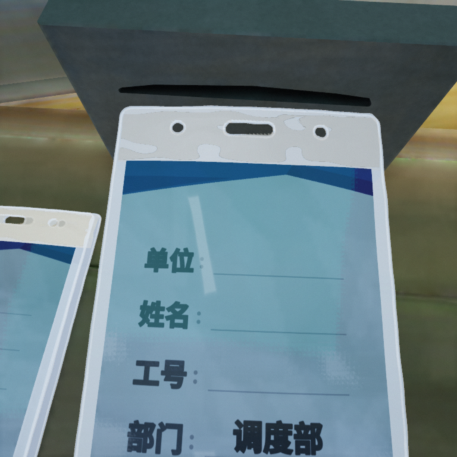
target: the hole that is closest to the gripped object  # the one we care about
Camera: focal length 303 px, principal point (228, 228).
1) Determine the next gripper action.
Swing the gripped object's tail end 11.3° toward the viewer, pivoting on its leading end. Shift the gripped object 2.0 mm to the left. Then push it straight in.
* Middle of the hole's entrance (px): (243, 92)
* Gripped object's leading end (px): (249, 108)
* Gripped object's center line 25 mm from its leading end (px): (247, 191)
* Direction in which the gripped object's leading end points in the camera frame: [0.04, -0.97, 0.23]
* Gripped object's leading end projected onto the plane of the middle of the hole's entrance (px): (250, 92)
